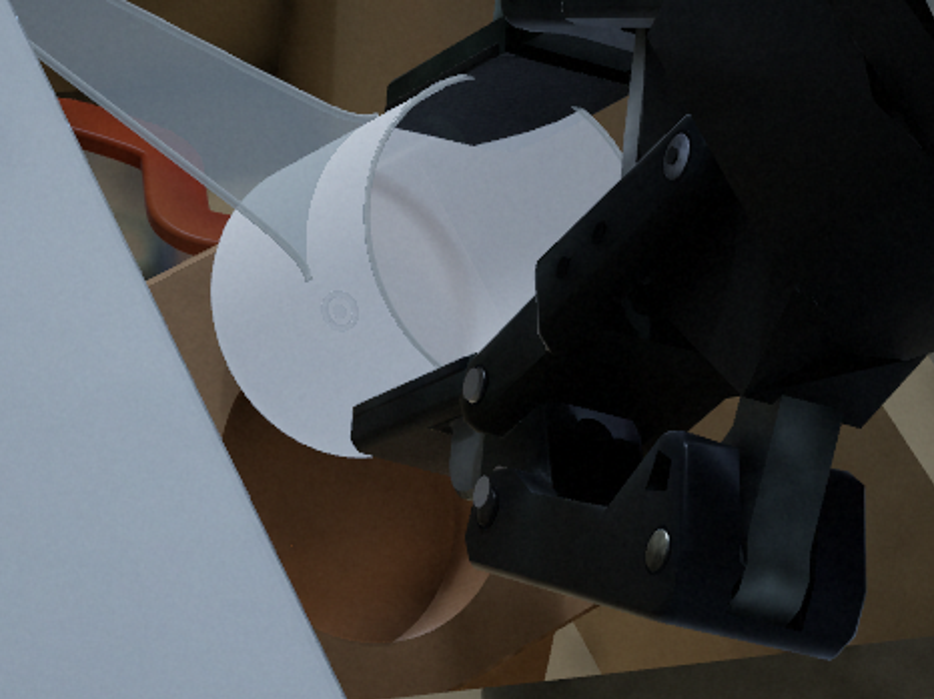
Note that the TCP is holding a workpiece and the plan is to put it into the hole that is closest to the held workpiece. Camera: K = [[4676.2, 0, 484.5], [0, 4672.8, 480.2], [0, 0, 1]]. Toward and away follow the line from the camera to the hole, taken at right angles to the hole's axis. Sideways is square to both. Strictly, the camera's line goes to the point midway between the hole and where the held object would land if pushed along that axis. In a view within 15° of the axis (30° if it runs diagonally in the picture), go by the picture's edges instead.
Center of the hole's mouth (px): (365, 484)
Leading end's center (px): (337, 311)
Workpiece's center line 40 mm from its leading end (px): (479, 250)
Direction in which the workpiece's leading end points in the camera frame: [-0.52, 0.18, 0.83]
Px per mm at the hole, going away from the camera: 6.0
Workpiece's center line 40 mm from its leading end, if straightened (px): (464, 247)
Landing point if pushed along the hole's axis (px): (326, 317)
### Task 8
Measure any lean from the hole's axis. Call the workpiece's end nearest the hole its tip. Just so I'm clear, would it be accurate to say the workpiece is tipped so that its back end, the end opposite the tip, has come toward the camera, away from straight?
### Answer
No
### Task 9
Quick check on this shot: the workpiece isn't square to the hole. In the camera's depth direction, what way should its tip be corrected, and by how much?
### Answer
Away from the camera, 3°
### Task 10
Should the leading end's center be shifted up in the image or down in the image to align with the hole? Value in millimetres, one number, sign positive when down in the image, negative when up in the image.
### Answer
25
